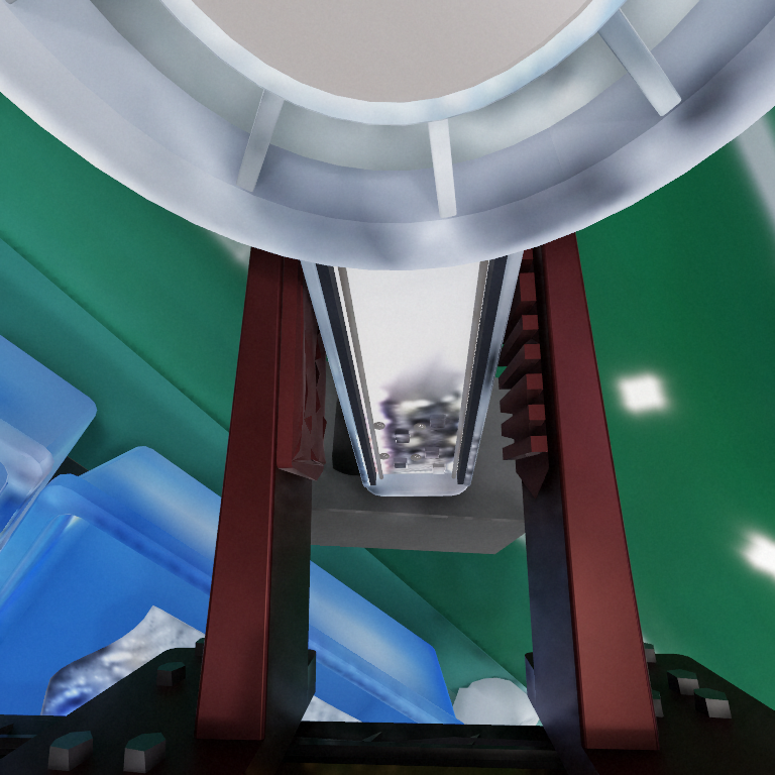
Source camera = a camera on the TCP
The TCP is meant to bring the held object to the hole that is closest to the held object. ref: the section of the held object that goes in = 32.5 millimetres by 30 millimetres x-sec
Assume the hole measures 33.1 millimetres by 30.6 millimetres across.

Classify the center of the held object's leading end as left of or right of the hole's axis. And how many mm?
Right, 11 mm
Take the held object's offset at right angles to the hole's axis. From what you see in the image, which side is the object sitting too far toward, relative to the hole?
The right
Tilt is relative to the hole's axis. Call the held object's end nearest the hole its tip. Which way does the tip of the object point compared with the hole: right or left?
Right
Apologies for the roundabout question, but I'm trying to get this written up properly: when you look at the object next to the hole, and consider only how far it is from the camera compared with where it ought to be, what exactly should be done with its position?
Move it farther from the camera
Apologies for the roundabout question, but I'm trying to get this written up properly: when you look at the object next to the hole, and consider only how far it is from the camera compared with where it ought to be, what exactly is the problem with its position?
It's too close to the camera
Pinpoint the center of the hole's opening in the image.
(383, 427)
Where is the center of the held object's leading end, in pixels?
(415, 444)
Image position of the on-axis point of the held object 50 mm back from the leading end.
(412, 335)
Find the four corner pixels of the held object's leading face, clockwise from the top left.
(367, 398), (462, 396), (471, 496), (362, 497)
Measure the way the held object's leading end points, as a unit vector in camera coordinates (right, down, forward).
[0.06, 0.55, 0.83]
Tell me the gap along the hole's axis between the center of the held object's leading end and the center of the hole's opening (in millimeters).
7 mm
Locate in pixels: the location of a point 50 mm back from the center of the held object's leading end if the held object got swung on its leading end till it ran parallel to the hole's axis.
(464, 339)
